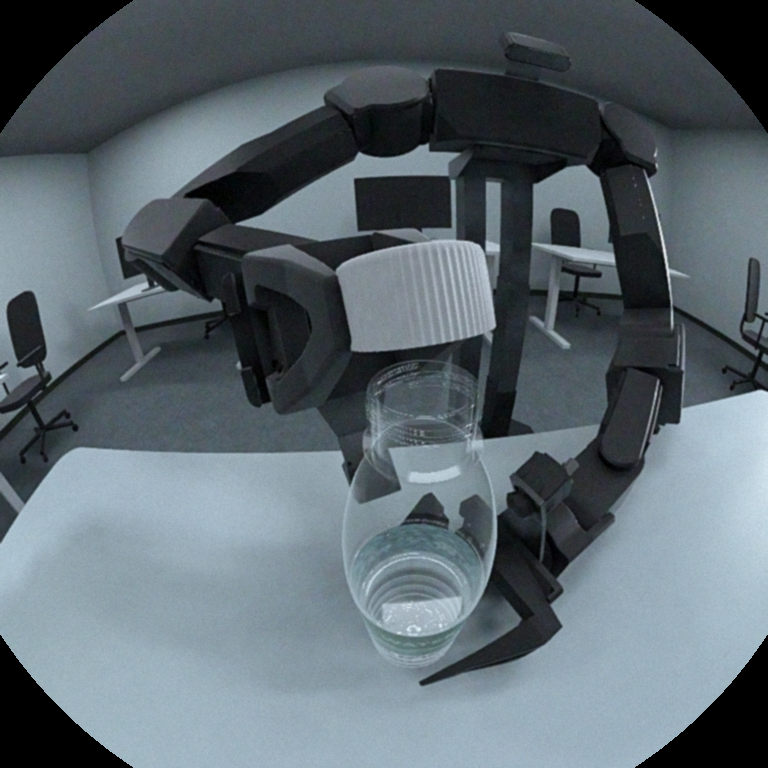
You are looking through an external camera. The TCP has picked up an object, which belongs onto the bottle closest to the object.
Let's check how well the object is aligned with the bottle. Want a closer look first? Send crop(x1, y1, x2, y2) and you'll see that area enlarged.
crop(290, 210, 560, 480)
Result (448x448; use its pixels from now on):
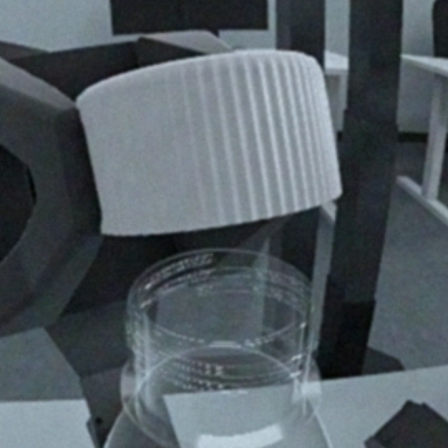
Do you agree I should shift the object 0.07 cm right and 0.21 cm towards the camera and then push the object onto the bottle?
Not yet. That move goes the wrong way. Tilt the object's rear end 9° right and 15° towards the camera, pivoting on its leading end. Shift the object 0.07 cm right and 0.21 cm away from the camera. Then slide it straight on.
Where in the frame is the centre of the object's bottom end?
(217, 206)
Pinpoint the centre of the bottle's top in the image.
(222, 290)
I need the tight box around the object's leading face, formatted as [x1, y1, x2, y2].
[96, 185, 341, 235]
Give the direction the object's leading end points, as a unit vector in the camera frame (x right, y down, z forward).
[0.18, 0.95, 0.26]
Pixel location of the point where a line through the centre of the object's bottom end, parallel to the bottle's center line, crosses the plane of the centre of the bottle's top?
(217, 298)
